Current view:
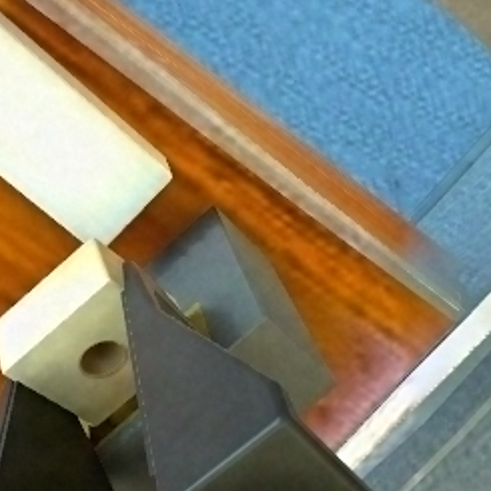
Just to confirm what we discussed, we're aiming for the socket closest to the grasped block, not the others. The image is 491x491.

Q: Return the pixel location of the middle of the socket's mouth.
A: (140, 381)
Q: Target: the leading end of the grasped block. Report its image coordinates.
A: (137, 362)
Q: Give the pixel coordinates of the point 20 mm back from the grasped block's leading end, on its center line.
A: (79, 324)
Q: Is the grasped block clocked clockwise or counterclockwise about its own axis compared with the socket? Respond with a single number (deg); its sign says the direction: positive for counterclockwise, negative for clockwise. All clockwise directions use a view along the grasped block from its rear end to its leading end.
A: -1
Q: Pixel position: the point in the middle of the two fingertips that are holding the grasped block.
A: (93, 322)
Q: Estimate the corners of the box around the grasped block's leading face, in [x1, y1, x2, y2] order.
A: [81, 299, 198, 429]
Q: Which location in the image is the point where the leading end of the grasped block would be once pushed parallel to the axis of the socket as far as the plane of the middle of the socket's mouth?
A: (147, 372)
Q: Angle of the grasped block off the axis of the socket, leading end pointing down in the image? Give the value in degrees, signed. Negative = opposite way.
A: -6
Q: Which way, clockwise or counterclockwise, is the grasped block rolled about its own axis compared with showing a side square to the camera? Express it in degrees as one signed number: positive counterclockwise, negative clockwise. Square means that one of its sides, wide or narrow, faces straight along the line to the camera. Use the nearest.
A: -26
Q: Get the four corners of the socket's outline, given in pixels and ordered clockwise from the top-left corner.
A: (87, 404), (187, 315), (199, 354), (89, 450)
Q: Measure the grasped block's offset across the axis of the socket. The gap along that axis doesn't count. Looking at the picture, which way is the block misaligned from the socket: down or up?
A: Up
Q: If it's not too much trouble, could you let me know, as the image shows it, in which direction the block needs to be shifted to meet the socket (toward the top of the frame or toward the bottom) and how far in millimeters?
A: Toward the bottom of the frame, 2.6 mm
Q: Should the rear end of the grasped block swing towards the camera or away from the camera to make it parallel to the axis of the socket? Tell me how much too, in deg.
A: 16° away
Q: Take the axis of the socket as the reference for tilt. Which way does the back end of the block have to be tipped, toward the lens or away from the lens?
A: Away from the lens
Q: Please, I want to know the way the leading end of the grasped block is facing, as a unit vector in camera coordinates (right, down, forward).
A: [0.62, 0.56, 0.55]
